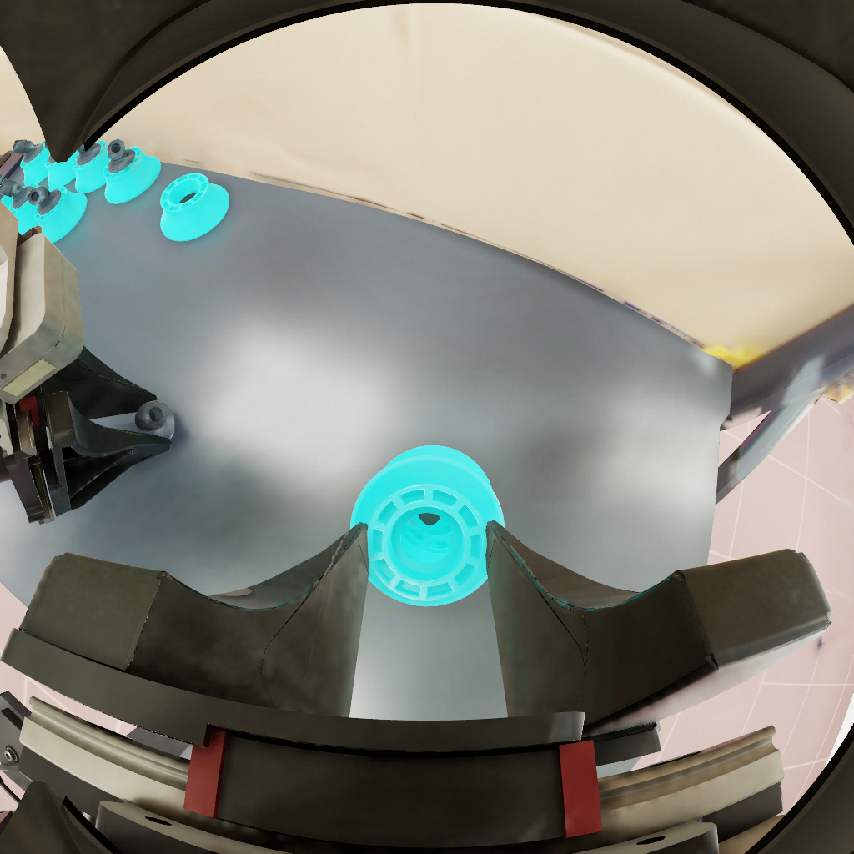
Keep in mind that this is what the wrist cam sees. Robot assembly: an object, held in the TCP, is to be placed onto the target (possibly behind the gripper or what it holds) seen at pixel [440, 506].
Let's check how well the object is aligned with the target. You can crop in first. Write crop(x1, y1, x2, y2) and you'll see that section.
crop(310, 430, 540, 660)
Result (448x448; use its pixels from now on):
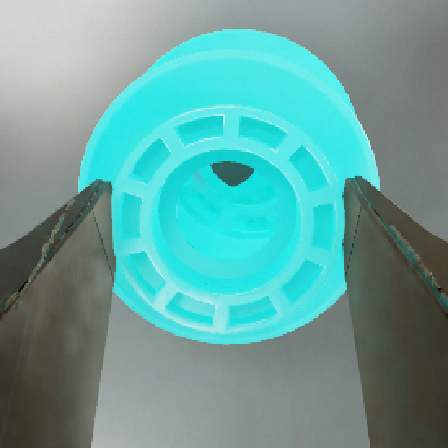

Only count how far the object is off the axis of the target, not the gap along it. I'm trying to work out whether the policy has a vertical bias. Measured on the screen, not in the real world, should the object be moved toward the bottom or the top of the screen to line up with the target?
Top

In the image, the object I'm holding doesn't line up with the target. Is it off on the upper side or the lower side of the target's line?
lower

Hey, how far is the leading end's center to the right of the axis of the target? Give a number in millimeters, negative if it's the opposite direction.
-7

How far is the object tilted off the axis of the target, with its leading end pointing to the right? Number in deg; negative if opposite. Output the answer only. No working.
7

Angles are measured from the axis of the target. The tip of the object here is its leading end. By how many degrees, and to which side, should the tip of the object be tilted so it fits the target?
7° to the left

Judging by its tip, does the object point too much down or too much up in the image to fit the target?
up

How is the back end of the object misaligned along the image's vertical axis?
Tilted down
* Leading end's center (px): x=228, y=199
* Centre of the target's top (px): x=253, y=148
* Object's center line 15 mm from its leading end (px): x=227, y=212
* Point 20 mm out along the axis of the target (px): x=266, y=144
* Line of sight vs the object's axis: 9 deg
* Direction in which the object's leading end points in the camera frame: [0.02, 0.09, 1.00]

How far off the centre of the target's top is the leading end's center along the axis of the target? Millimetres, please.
Can't tell exactly from nearly end-on: about 3 to 23 mm. A side view would help.
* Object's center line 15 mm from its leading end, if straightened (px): x=236, y=202
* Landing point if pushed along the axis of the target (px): x=222, y=198
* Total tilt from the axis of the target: 10 deg
